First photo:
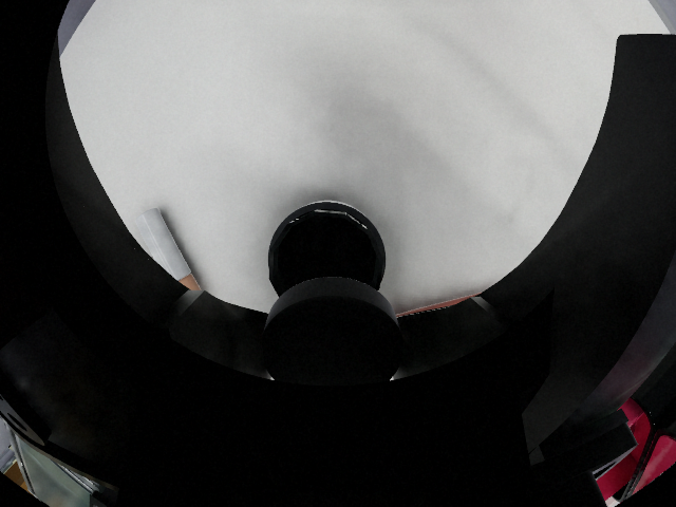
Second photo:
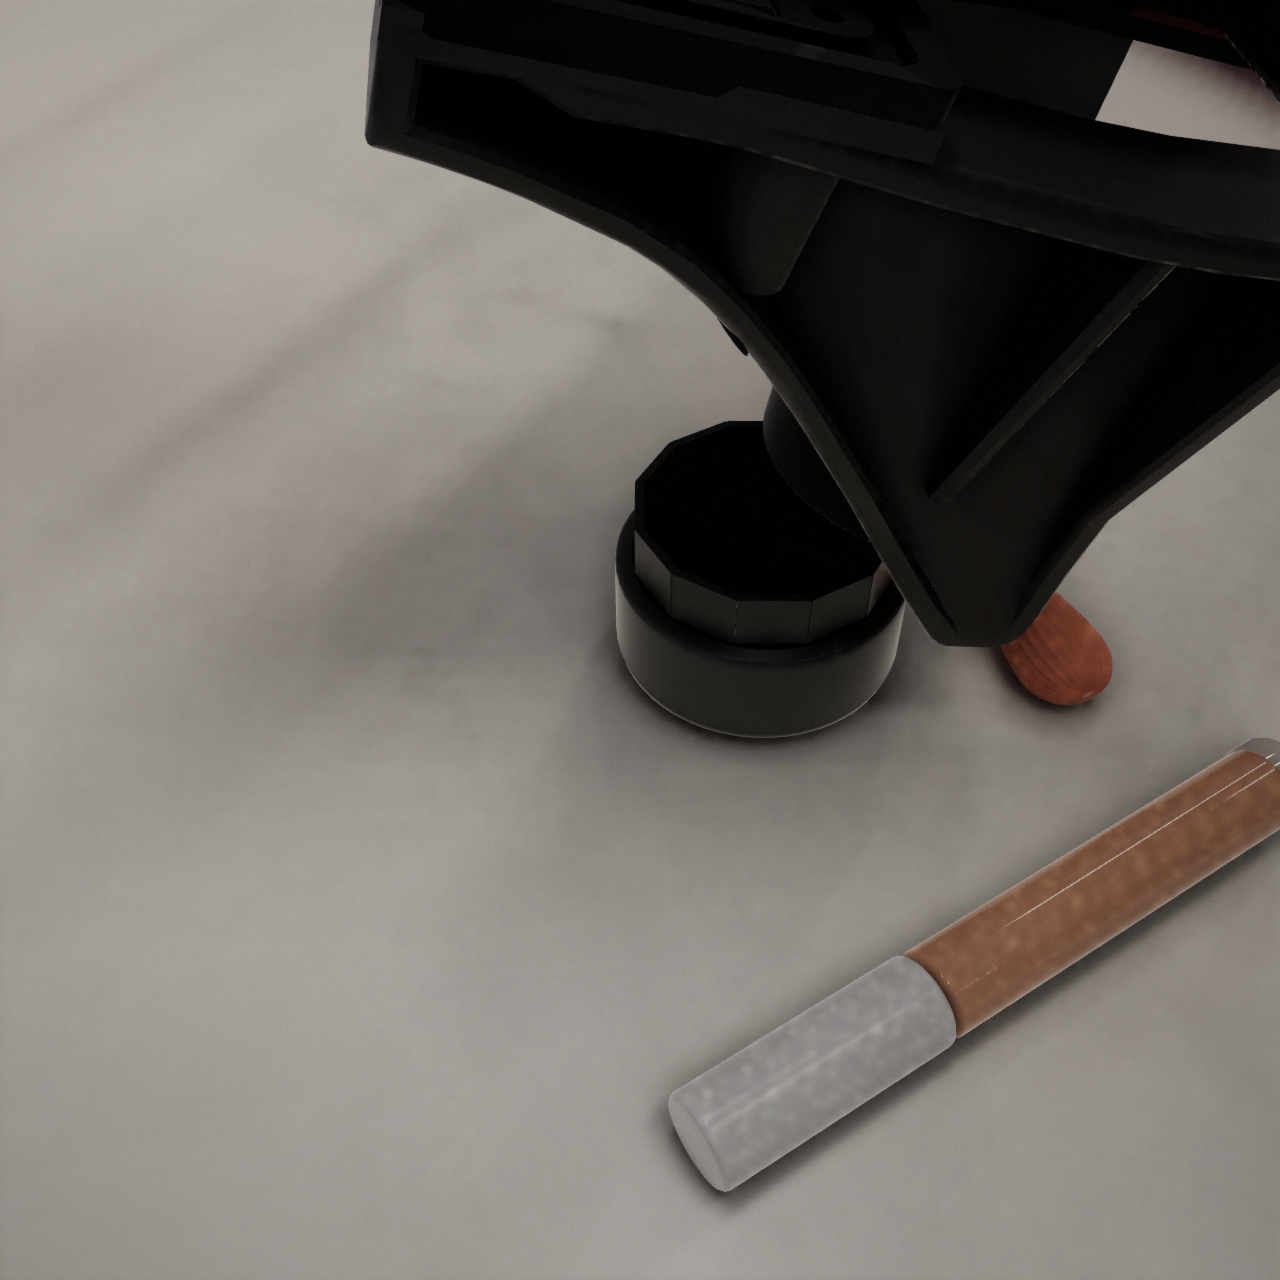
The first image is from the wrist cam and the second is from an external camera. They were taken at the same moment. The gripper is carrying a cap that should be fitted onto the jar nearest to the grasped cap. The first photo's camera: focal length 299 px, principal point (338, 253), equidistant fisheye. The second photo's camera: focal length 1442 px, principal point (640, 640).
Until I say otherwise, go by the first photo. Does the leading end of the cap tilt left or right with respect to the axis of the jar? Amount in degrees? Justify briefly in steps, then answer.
Leading end at (332, 334)
10 mm back along its center line: (332, 352)
If it were straight, that would be at (331, 347)
The difference has a component of 1.3 px right
At about 3.02 px/mm, that's 1.3 / 3.02 = 0.4 mm
Its tail end leans asin(0.4 / 10) = 2° that way, so its leading end points left
So: Left, 2 deg
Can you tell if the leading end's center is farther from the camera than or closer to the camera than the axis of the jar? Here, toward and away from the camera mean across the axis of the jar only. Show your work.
The first photo: leading end at (332, 334), jar at (325, 270)
The second photo: leading end at (914, 458), jar at (767, 505)
Let g be the gap along the axis, d the offset away from the first photo's camera, and s the offset to the right in the first photo
s ≈ 4.3 mm
In the first photo it looks 22.4 mm out along the axis: 0.27 g + 0.96 d - 0.07 s = 22.4
In the second photo it looks 8.8 mm out along the axis: 0.74 g + 0.08 d + 0.67 s = 8.8
Solving: g = 5.6 mm, d = 22.1 mm
So: Farther
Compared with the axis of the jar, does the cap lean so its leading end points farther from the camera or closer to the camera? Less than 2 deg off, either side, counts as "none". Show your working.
If it were straight, the cap would be seen about 28° from end-on
It's seen about 39° from end-on
Its tail end leans 39 - 28 = 11° farther from the camera, so its leading end points closer to the camera
So: Closer
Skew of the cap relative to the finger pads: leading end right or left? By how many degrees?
0 deg
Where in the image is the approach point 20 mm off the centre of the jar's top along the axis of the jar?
(322, 288)
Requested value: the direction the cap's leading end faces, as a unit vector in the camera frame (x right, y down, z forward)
[-0.02, -0.40, 0.92]
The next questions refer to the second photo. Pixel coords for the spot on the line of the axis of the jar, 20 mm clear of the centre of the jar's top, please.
(776, 401)
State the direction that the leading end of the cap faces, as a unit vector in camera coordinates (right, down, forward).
[-0.19, 0.69, 0.70]
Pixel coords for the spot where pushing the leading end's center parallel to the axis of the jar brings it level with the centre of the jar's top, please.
(908, 486)
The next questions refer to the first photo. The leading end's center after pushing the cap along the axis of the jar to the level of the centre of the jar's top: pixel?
(332, 327)
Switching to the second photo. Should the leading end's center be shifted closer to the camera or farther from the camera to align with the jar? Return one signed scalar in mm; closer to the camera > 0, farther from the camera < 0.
8.2
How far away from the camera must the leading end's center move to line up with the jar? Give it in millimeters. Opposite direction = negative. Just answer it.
-8.2
